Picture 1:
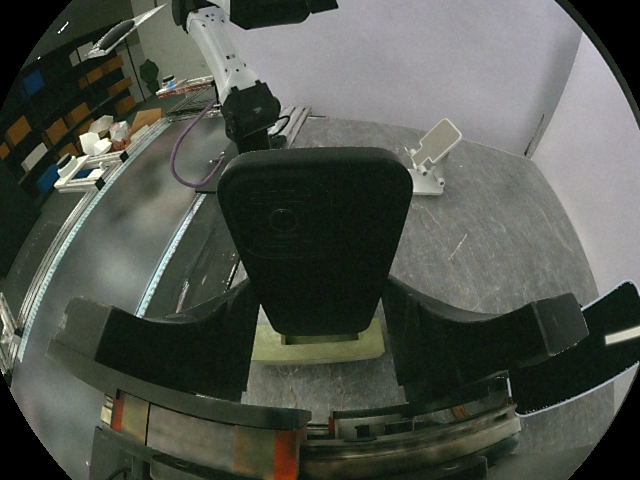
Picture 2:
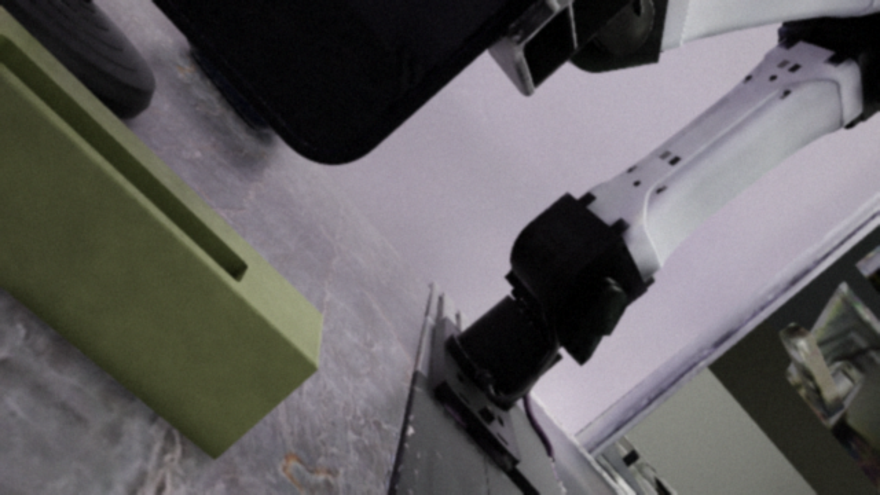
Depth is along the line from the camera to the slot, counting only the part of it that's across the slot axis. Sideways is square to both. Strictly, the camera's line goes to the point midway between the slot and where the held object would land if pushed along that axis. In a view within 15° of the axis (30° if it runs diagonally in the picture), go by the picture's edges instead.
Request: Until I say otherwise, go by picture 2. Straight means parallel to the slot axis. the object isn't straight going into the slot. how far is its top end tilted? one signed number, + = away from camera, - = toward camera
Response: -7°

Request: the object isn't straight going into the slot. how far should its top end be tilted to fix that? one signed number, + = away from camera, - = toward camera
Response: +7°

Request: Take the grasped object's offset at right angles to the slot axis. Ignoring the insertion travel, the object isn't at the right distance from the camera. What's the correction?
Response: Bring it closer to the camera.

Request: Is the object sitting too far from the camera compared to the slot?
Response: Yes
